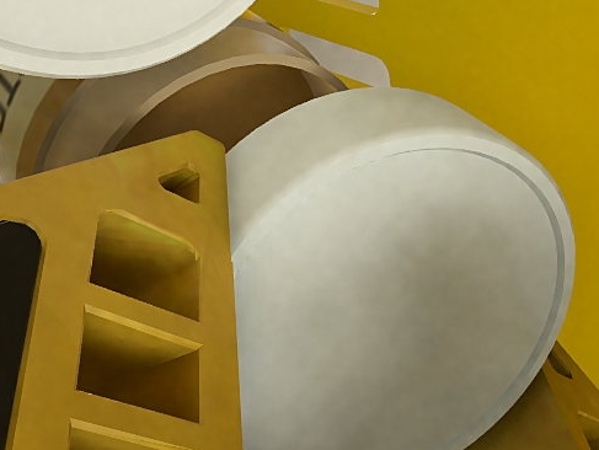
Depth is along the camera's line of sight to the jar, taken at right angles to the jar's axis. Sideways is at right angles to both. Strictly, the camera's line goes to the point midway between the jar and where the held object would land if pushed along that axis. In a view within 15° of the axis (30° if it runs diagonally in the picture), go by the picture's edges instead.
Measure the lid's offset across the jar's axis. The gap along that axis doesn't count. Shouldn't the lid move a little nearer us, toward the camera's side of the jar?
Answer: Yes
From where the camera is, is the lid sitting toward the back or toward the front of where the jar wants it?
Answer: back
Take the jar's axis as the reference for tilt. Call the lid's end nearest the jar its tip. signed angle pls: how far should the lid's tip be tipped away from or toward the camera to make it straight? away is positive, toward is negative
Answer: -12°
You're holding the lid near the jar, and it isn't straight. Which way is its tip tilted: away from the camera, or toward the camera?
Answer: away
